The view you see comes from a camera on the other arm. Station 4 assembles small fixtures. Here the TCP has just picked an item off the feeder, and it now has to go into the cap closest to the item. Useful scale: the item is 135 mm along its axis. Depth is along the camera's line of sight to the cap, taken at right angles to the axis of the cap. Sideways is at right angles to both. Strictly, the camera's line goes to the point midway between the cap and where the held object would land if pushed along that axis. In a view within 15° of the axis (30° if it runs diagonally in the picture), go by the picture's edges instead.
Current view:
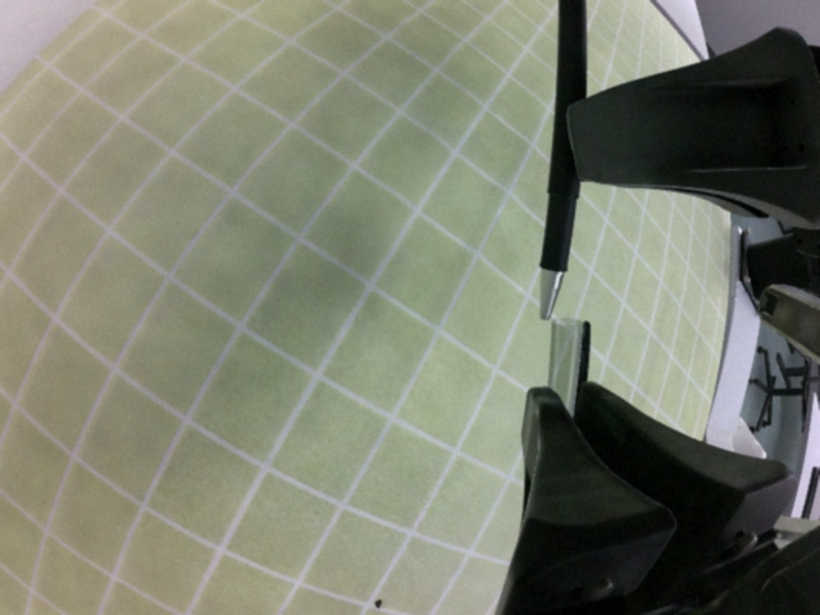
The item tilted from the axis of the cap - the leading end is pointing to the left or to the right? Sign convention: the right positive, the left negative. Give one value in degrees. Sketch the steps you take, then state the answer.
Leading end at (544, 319)
50 mm back along its center line: (567, 150)
If it were straight, that would be at (543, 150)
The difference has a component of 24.1 px to the right
At about 3.43 px/mm, that's 24.1 / 3.43 = 7.0 mm
Its back end leans asin(7.0 / 50) = 8° that way, so its leading end points to the left
Final answer: -8
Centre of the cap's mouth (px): (567, 321)
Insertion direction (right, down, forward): [0.03, 0.98, 0.20]
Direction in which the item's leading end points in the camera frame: [-0.08, 0.95, 0.30]
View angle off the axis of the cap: 76°
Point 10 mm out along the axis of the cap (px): (568, 288)

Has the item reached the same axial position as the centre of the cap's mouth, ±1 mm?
Yes
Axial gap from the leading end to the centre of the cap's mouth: 0.7 mm
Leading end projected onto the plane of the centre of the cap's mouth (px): (544, 321)
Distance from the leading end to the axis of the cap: 7.1 mm
